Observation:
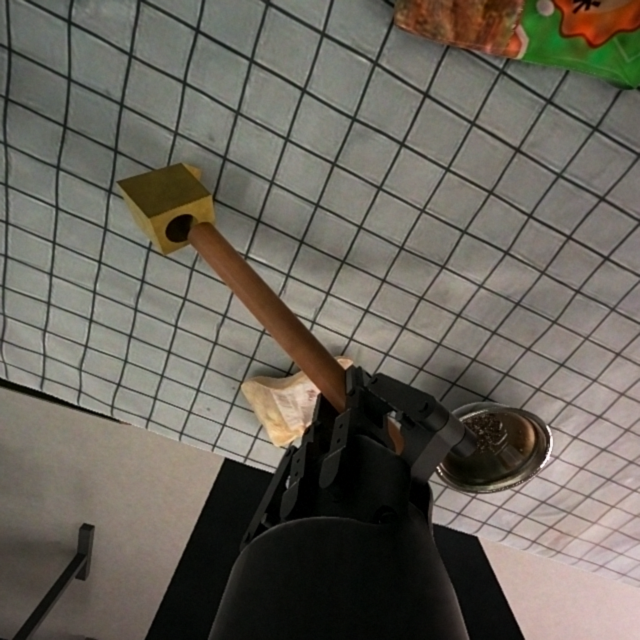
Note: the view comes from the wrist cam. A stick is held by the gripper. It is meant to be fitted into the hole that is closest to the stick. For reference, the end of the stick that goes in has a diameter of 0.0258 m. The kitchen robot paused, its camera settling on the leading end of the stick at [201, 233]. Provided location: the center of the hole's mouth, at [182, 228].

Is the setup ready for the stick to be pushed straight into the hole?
No. Move the stick 8.7 mm left and 17.7 mm toward the camera. Then guide it straight in.
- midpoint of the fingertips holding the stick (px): [343, 391]
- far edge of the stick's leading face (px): [207, 240]
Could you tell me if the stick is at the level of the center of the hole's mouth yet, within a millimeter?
yes
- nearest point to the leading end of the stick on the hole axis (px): [182, 228]
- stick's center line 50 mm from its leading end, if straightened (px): [237, 273]
